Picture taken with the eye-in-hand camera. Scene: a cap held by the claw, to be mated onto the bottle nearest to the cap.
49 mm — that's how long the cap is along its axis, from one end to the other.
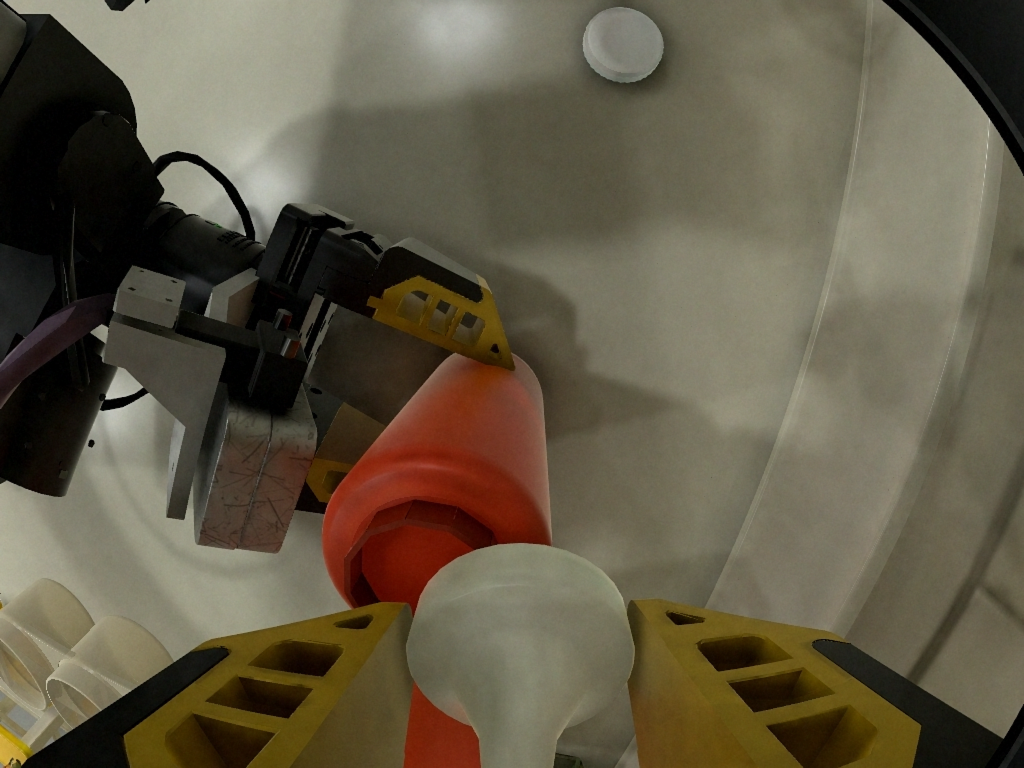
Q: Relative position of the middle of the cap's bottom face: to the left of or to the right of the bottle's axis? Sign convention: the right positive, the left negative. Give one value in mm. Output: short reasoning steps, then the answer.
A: Leading end at [521, 626], bottle at [422, 592]
Gap along the axis ≈ 7.4 mm
Pushed straight on, it lands at [521, 603]
Its miss has a component of 100.3 px to the right
Scale that way ≈ 4.92 px/mm
Offset = 100.3 / 4.92 = 20.4 mm
So: 20.4
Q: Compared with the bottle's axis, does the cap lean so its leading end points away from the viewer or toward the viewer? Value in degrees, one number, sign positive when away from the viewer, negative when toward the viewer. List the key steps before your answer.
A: If it were straight, the cap would be seen about 40° from end-on
It's seen about 41° from end-on
Its rear end leans 41 - 40 = 1° away from the viewer, so its leading end points toward the viewer
So: -1
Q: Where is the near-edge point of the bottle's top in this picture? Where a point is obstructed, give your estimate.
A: [430, 521]
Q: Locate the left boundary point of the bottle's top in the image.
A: [341, 575]
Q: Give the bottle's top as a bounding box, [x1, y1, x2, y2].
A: [343, 521, 505, 653]
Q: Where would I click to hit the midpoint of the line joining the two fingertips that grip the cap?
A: [519, 626]
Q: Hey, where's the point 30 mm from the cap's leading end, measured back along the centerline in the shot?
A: [517, 750]
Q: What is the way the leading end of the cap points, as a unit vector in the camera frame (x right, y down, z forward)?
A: [0.03, -0.26, 0.97]
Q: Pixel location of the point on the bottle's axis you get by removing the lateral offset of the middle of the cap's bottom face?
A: [415, 614]
